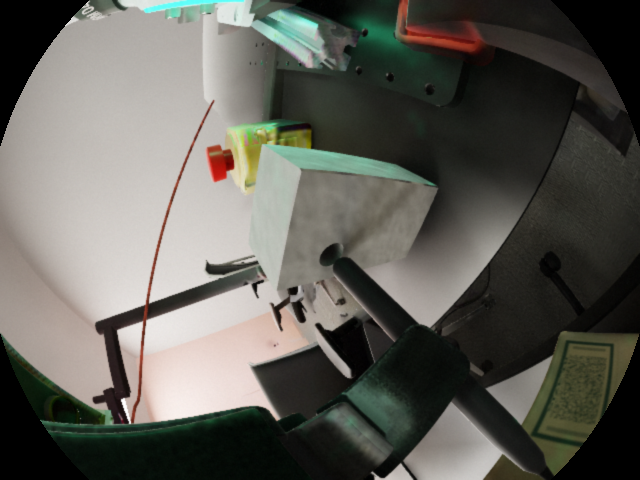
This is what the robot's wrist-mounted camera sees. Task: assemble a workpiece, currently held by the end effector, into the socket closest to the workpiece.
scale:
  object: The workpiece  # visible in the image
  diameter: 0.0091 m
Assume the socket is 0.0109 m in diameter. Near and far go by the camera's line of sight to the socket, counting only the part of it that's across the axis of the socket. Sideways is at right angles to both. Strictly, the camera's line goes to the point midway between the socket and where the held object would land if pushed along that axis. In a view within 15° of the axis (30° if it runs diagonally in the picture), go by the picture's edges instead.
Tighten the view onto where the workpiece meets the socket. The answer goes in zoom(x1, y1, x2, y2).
zoom(290, 210, 410, 330)
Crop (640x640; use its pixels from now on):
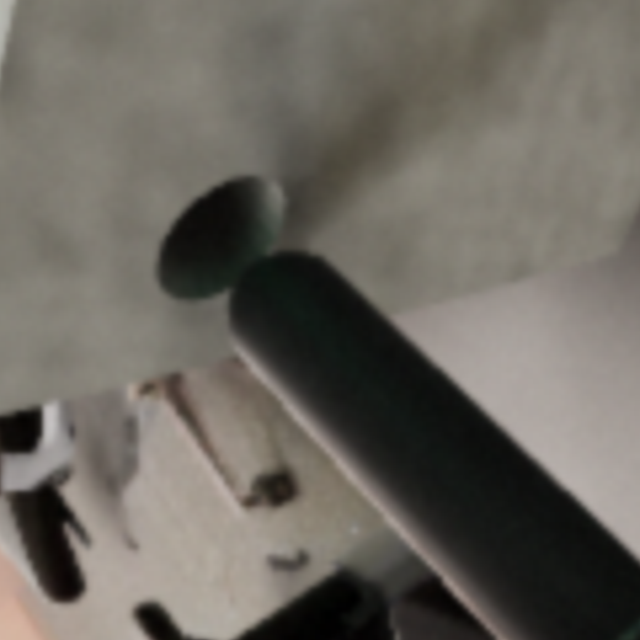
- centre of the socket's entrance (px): (222, 240)
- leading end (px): (267, 290)
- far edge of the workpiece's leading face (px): (290, 314)
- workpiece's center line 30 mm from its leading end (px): (543, 574)
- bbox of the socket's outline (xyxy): [157, 175, 284, 301]
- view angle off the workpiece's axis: 53.0°
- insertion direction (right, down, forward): [-0.53, -0.55, 0.65]
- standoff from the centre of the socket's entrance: 3 mm
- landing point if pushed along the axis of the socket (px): (247, 269)
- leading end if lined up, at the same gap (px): (242, 261)
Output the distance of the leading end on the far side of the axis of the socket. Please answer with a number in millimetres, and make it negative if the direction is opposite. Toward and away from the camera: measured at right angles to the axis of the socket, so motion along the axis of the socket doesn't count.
5
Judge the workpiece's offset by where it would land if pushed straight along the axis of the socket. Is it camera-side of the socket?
No.
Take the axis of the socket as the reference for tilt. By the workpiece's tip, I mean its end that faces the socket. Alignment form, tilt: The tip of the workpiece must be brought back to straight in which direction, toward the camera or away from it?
The tip must be brought back 4.4° toward the camera.
